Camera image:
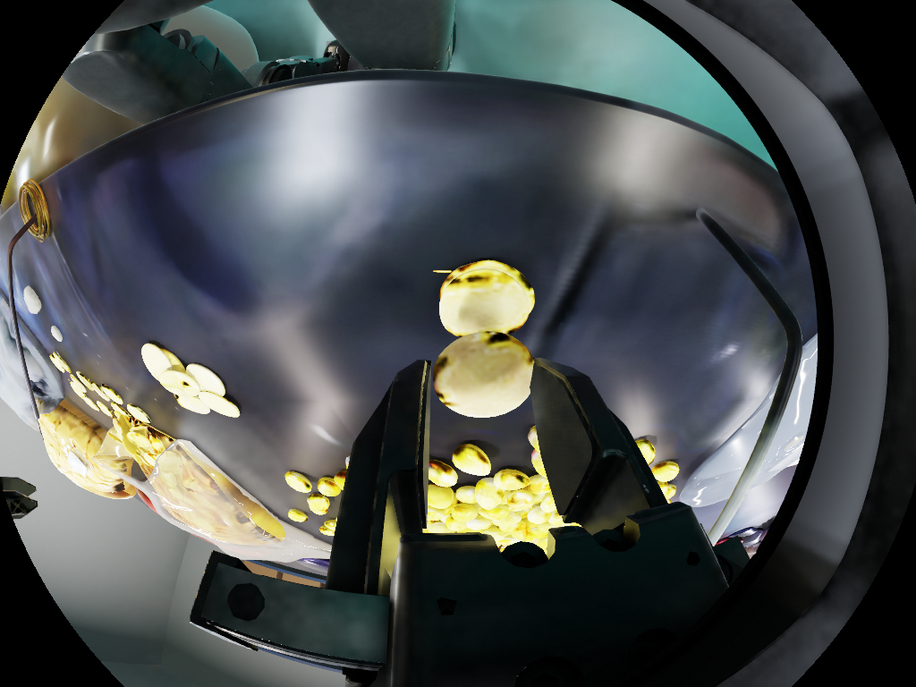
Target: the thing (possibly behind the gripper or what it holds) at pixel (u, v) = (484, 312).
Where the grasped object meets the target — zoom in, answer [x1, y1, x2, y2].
[390, 210, 610, 430]
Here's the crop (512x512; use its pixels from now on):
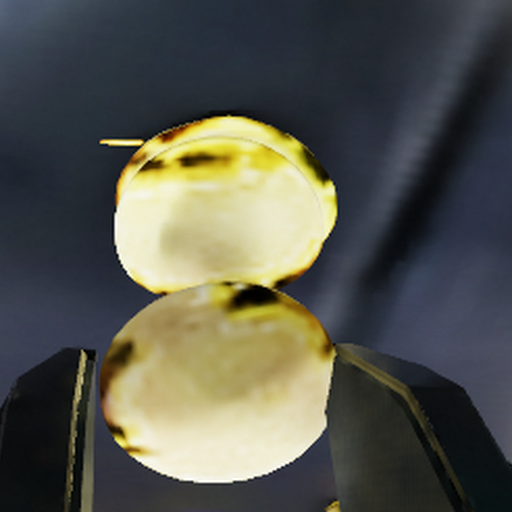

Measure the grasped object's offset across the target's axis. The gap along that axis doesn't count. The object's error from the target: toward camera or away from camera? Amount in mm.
Away from camera, 6.1 mm.

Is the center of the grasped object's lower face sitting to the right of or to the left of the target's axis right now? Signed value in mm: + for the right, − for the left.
-0.3

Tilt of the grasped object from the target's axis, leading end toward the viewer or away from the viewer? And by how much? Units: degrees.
17° away

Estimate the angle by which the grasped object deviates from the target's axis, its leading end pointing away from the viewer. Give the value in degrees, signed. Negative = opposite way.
17

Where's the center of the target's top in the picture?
(219, 238)

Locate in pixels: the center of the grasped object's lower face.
(221, 383)

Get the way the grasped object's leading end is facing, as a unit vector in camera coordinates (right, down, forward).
[0.06, -0.44, 0.90]

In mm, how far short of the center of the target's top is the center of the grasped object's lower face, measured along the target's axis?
25.5 mm

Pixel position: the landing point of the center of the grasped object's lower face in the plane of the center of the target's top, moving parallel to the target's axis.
(218, 267)
